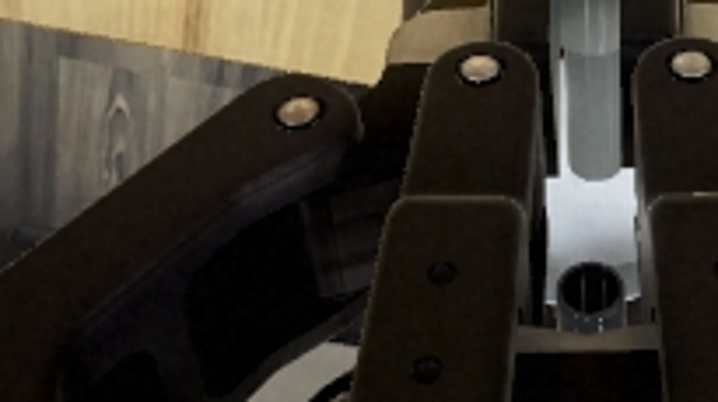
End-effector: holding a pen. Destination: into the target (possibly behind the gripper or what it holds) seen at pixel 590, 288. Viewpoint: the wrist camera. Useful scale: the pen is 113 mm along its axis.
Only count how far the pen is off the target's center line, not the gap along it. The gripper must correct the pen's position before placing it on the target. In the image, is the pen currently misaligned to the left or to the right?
To the right
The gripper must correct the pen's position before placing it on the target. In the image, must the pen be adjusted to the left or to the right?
To the left
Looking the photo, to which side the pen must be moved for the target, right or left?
Left
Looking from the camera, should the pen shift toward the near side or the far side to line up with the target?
Far side
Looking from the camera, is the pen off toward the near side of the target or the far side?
Near side
